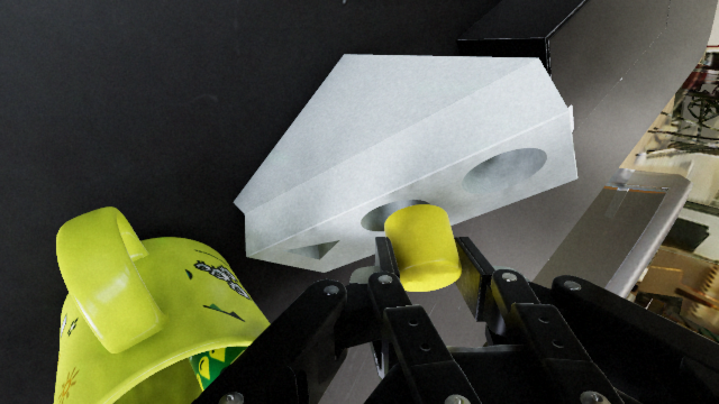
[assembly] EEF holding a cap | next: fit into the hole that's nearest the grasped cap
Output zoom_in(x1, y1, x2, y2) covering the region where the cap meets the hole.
zoom_in(300, 110, 510, 320)
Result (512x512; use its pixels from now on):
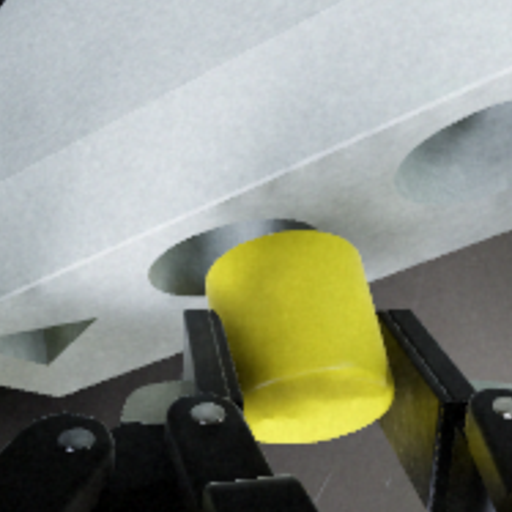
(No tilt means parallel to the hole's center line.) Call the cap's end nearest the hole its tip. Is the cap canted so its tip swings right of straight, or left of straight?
Right
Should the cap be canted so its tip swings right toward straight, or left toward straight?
Left
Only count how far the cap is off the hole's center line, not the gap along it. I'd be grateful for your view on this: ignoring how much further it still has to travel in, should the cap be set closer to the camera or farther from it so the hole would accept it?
closer
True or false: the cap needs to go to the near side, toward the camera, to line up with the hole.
True
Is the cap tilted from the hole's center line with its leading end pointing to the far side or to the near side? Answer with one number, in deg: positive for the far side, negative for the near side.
+11
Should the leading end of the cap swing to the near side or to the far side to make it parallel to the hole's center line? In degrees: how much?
11° to the near side
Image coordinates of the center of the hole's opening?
(235, 261)
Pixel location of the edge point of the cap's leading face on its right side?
(361, 260)
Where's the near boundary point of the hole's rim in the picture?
(223, 225)
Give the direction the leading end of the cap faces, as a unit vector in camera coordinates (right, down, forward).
[-0.07, -0.80, 0.60]
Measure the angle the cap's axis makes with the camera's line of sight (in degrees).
58
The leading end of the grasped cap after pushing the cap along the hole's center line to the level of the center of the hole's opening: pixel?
(277, 257)
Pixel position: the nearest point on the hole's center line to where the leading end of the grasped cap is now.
(239, 279)
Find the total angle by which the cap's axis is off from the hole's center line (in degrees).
12
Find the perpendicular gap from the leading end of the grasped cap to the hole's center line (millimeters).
9
